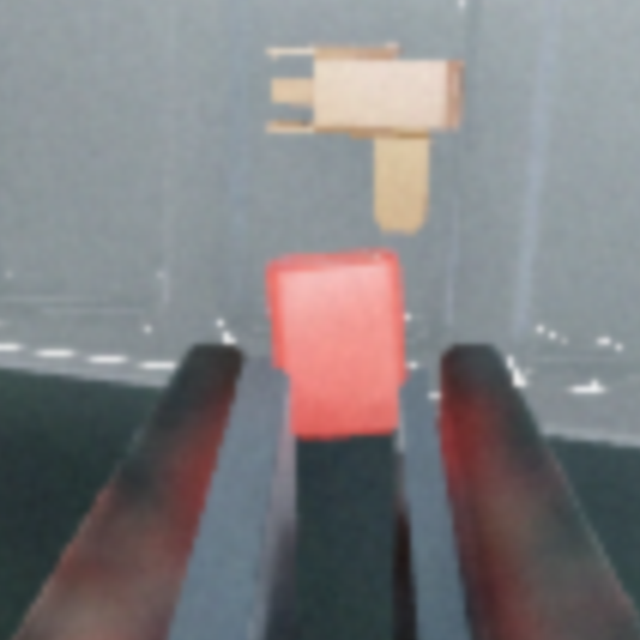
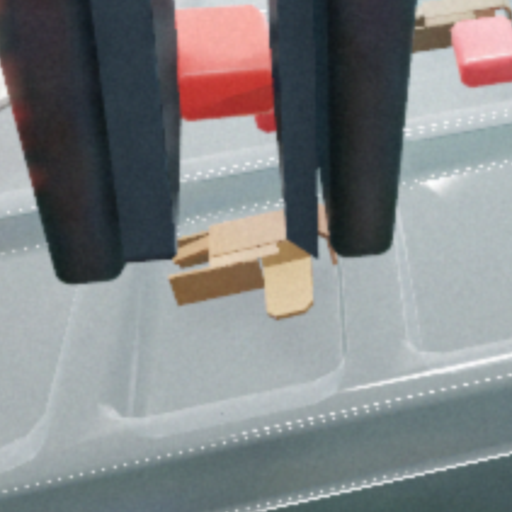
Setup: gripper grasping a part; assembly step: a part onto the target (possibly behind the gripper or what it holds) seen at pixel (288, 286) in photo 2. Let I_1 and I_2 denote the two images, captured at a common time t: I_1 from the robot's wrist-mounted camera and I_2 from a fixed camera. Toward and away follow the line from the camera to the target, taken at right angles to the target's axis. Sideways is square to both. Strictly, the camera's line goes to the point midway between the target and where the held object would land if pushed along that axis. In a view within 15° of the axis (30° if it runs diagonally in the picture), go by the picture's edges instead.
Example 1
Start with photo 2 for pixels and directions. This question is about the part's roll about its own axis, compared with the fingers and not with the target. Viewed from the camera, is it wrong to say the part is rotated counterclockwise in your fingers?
No
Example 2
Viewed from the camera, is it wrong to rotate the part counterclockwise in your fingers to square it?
Yes
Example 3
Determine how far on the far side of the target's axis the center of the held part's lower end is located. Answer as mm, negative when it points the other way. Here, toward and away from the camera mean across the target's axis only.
-5.8
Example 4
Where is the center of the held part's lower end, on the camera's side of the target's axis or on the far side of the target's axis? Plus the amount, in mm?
5.8 mm to the camera's side
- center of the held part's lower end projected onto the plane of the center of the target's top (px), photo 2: (291,326)
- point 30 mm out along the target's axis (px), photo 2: (208,1)
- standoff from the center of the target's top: 25.1 mm
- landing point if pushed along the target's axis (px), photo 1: (398,254)
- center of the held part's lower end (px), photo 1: (340,333)
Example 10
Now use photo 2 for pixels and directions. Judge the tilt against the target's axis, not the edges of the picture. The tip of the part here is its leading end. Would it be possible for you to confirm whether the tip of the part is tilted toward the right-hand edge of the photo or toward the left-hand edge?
It is tilted toward the left-hand edge.
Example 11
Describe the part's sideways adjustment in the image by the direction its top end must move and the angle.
Left, 10°
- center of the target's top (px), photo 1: (399,185)
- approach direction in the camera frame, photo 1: [0.22, -0.29, 0.93]
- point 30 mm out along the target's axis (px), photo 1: (324,261)
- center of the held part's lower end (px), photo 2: (223,87)
